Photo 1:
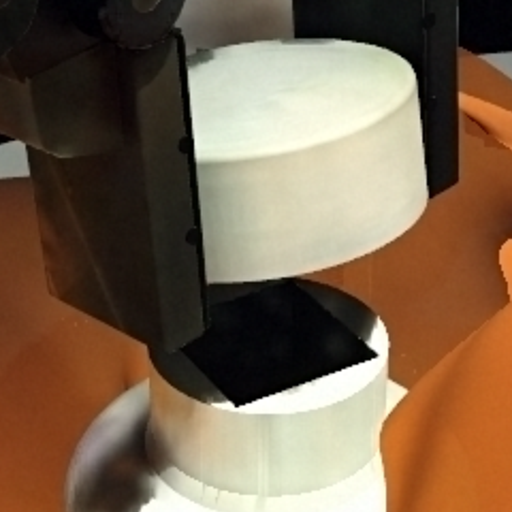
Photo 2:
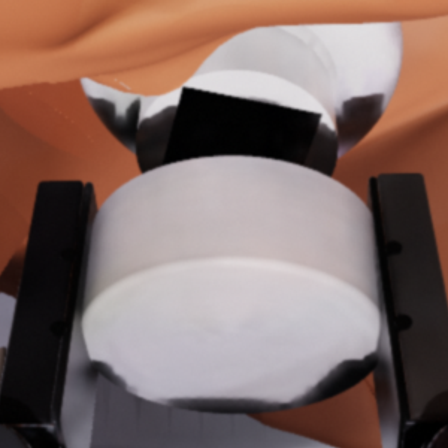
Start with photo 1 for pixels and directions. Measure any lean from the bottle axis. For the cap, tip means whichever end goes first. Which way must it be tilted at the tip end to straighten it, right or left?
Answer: left

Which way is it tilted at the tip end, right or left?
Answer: right

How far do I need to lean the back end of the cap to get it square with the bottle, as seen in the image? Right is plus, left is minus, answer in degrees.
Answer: 7°

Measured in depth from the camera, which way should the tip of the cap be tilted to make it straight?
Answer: Away from the camera
